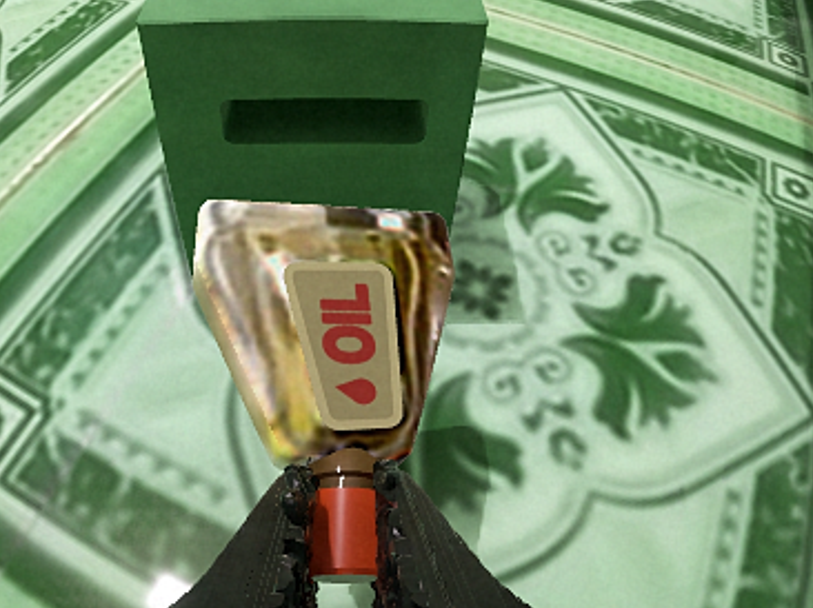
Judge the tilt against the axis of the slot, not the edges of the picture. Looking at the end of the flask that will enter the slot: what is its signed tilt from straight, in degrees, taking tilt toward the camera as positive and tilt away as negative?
7°

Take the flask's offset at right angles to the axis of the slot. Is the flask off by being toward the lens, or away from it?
Toward the lens, 7.9 mm.

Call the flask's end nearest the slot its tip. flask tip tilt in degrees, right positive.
-5

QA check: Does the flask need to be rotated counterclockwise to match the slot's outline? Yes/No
Yes

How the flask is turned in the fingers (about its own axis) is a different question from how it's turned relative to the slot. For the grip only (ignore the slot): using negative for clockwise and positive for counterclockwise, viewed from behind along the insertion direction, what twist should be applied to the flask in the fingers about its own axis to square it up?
12°
